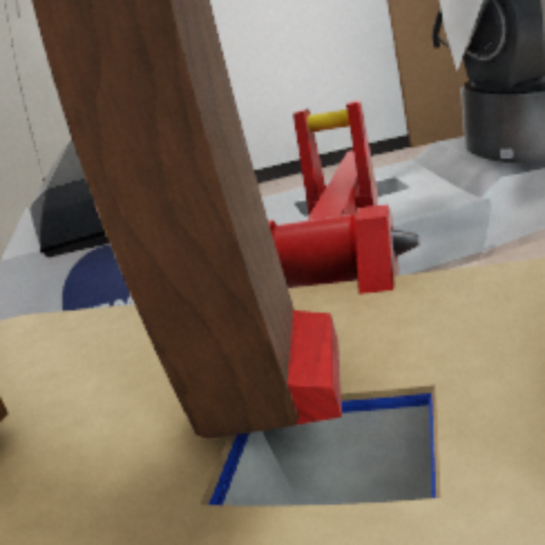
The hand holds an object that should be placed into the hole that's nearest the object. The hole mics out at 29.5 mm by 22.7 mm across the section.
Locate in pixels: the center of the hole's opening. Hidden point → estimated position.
[326, 443]

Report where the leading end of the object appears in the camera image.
[274, 388]

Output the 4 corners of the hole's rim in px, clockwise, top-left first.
[245, 401], [433, 386], [438, 496], [202, 503]

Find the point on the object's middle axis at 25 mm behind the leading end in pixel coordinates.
[226, 251]

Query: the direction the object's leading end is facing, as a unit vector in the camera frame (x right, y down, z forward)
[0.19, 0.88, 0.43]

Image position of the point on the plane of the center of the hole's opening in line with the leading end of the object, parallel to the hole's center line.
[279, 403]

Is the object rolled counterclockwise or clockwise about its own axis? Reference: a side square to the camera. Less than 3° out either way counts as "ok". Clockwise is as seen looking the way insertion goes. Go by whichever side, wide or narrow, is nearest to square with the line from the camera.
clockwise

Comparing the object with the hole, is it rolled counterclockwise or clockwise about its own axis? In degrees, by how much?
7° counterclockwise

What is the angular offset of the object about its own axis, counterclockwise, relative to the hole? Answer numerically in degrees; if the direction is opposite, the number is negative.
+7

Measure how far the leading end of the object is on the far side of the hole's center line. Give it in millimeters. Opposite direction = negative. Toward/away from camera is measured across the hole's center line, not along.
+13

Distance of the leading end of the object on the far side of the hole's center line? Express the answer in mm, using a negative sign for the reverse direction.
+13

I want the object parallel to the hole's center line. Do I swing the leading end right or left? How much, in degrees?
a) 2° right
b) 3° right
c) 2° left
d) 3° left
d

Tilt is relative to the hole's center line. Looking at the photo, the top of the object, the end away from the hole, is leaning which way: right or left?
left

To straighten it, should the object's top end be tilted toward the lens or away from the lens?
Away from the lens, 5 degrees.
